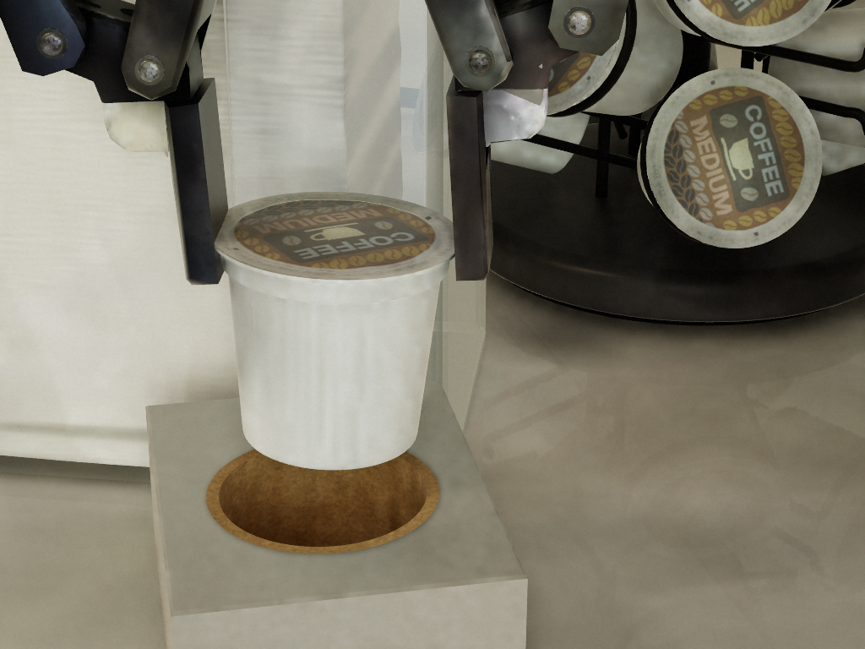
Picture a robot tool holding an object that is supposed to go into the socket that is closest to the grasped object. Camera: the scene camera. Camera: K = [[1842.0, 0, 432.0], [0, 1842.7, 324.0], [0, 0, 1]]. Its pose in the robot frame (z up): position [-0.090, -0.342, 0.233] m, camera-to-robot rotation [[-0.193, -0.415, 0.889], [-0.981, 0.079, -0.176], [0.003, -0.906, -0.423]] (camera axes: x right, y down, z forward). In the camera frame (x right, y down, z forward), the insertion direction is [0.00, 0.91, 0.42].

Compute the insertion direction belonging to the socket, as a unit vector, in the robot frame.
[0.00, 0.00, -1.00]
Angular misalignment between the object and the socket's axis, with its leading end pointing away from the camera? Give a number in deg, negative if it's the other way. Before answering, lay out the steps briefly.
Leading end at (330, 432)
30 mm back along its center line: (333, 300)
If it were straight, that would be at (327, 302)
The difference has a component of 2.1 px away from the camera
At about 2.01 px/mm, that's 2.1 / 2.01 = 1.0 mm
Its top leans asin(1.0 / 30) = 2° that way, so its leading end points toward the camera
=> -2
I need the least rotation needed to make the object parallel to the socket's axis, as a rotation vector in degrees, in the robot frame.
[-3, -2, 0]
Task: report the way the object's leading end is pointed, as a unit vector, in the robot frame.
[-0.03, 0.05, -1.00]
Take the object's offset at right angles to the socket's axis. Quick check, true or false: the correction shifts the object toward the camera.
True
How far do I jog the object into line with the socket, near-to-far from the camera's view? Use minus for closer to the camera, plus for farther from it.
-9.1 mm
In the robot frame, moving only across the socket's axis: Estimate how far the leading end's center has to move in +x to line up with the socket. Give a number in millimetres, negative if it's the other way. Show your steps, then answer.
Move right ≈ -1.8 mm, along [-0.13, -0.99, 0.00]
Move away from the camera ≈ -9.1 mm, along [0.99, -0.13, 0.00]
x: -1.8 × -0.13 + -9.1 × 0.99 = -8.8 mm
=> -8.8
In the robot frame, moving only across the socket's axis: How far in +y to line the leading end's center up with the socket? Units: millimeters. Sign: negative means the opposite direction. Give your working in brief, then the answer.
Move right ≈ -1.8 mm, along [-0.13, -0.99, 0.00]
Move away from the camera ≈ -9.1 mm, along [0.99, -0.13, 0.00]
y: -1.8 × -0.99 + -9.1 × -0.13 = 3.0 mm
=> 3.0
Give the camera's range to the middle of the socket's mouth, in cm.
38.6 cm
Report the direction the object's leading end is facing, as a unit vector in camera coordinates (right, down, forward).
[-0.05, 0.92, 0.39]
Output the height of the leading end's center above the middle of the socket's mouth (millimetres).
9.1 mm
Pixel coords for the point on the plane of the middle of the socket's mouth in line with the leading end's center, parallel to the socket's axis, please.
(331, 469)
